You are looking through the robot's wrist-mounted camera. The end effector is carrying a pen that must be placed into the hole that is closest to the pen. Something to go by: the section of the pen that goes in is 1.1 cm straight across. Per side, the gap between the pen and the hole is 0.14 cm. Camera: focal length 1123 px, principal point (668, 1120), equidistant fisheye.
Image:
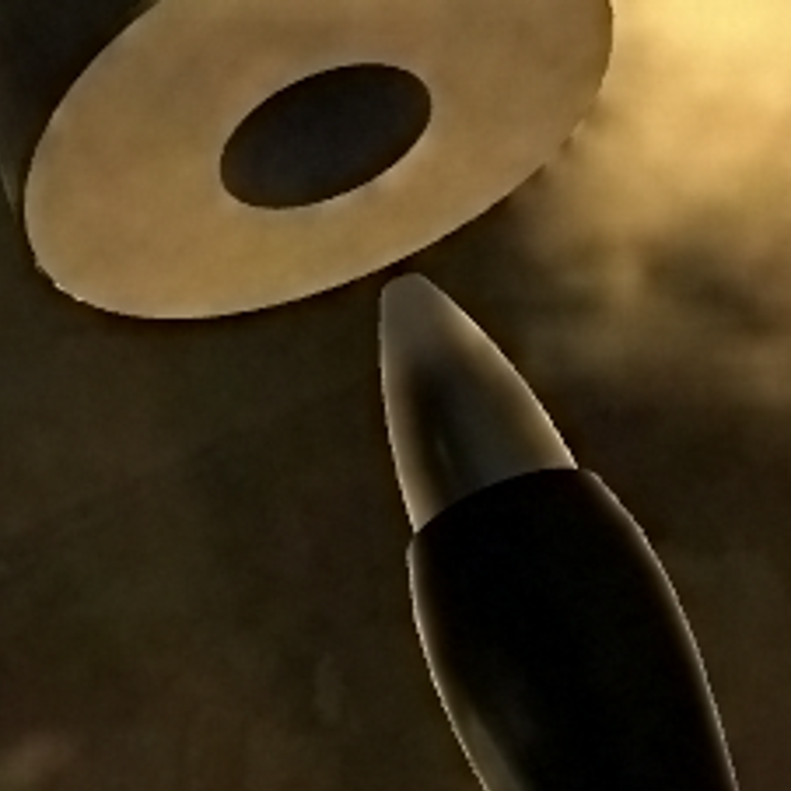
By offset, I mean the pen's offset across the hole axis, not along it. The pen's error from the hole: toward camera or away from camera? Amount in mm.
Toward camera, 2.2 mm.

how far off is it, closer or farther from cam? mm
closer, 2.2 mm

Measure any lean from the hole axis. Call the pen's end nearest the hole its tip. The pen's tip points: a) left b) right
b

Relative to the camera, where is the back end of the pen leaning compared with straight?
Toward the camera
